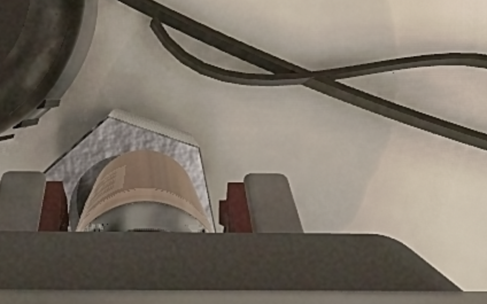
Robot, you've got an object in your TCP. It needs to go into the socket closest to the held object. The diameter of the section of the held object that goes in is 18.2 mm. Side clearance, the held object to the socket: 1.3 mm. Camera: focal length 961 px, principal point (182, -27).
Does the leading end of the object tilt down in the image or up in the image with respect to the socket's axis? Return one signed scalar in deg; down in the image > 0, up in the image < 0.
-1
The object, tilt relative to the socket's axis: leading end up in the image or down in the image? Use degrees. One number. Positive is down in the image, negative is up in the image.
-1
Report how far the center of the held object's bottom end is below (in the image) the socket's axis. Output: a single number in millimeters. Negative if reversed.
-3
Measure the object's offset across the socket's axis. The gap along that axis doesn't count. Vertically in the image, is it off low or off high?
High
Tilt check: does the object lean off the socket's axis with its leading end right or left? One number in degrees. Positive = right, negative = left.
-1
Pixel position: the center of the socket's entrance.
(126, 212)
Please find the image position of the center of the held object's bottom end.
(143, 201)
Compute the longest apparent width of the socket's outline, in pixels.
117 px
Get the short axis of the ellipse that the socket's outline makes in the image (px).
114 px
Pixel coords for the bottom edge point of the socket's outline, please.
(126, 271)
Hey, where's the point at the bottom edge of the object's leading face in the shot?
(143, 254)
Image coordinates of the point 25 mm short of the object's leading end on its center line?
(144, 228)
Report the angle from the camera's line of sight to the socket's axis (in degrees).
8°
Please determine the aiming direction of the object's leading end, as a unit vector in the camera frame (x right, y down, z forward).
[-0.04, 0.08, 1.00]
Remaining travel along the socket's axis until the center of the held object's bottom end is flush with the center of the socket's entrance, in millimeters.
Unclear from nearly end-on: probably 0 to 12 mm. A side view would help.
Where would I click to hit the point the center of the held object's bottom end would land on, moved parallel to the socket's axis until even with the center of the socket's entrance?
(143, 194)
